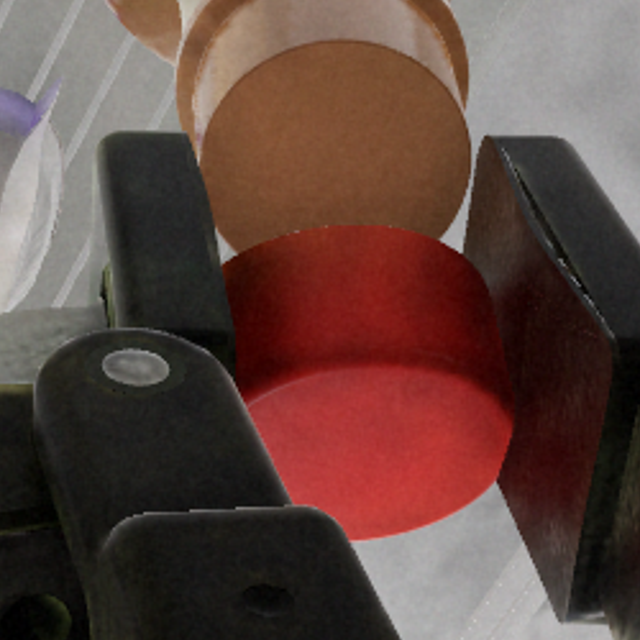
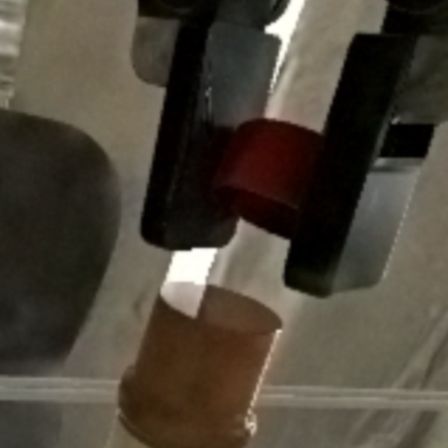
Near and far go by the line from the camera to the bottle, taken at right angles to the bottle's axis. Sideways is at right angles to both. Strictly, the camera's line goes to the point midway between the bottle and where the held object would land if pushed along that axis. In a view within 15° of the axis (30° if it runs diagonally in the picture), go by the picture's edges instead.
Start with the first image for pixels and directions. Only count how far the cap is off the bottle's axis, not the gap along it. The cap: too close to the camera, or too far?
Too far
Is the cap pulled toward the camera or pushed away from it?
pushed
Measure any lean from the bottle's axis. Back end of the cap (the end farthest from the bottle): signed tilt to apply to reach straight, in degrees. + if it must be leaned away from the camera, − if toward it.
-25°
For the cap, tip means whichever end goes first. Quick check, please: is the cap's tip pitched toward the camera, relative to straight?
Yes
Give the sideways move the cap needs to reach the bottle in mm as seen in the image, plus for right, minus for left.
+2 mm
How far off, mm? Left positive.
2 mm
